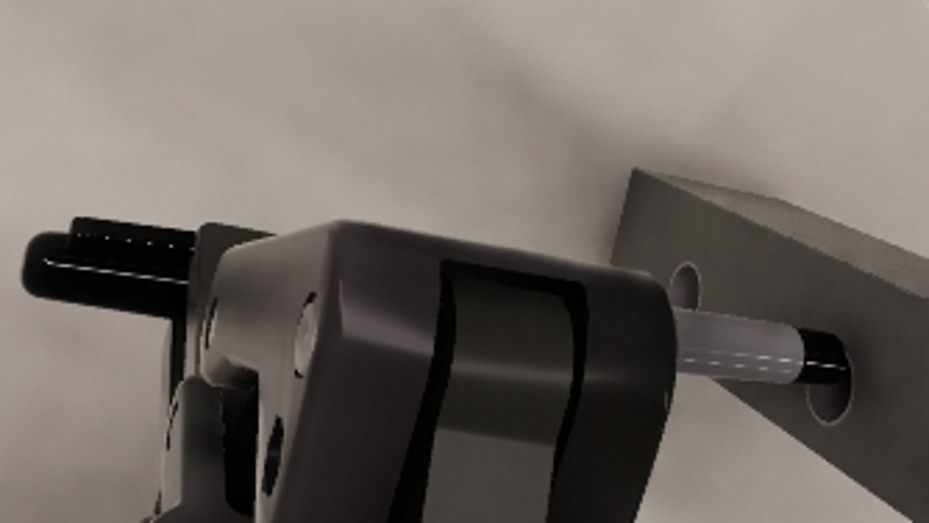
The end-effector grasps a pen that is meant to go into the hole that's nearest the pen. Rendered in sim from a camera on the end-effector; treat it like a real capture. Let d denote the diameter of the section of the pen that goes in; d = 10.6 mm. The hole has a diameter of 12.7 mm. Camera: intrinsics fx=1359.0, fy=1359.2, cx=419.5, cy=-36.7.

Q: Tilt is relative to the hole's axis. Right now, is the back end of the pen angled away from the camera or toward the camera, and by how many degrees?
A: Toward the camera, 3 degrees
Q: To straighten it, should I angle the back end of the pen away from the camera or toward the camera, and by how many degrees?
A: Away from the camera, 3 degrees
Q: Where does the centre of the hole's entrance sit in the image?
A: (829, 384)
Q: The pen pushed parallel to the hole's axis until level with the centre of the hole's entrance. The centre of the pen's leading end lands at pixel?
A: (838, 360)
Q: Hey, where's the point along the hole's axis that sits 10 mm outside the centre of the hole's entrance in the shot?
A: (780, 375)
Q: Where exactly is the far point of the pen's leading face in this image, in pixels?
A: (815, 356)
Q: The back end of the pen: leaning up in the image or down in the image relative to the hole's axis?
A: down
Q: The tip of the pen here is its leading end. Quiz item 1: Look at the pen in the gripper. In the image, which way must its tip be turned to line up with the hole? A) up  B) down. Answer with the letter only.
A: B
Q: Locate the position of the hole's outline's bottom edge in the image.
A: (826, 421)
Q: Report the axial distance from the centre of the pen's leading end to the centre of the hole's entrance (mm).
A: 1.4 mm
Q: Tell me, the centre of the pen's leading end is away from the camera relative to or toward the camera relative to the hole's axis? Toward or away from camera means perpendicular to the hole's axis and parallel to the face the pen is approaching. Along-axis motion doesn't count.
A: toward
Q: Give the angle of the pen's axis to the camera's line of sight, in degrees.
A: 52°
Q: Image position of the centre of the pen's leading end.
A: (831, 359)
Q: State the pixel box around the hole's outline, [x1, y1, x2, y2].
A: [808, 347, 852, 421]
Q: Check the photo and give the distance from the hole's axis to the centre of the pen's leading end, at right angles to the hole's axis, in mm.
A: 4.5 mm
